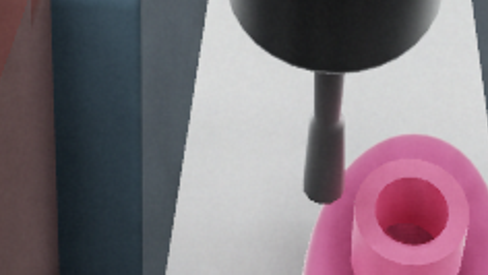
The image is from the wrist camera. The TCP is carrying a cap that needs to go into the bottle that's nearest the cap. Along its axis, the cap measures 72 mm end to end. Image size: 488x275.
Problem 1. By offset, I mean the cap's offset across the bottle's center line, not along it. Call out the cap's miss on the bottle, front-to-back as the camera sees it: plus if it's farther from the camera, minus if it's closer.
-2.1 mm
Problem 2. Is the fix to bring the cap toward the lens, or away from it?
Away from the lens, 2.1 mm.
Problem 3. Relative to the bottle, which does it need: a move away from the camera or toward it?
away
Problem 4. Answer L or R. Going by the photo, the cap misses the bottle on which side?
L
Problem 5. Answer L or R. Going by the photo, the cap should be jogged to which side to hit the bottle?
R
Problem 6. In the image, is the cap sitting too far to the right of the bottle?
No
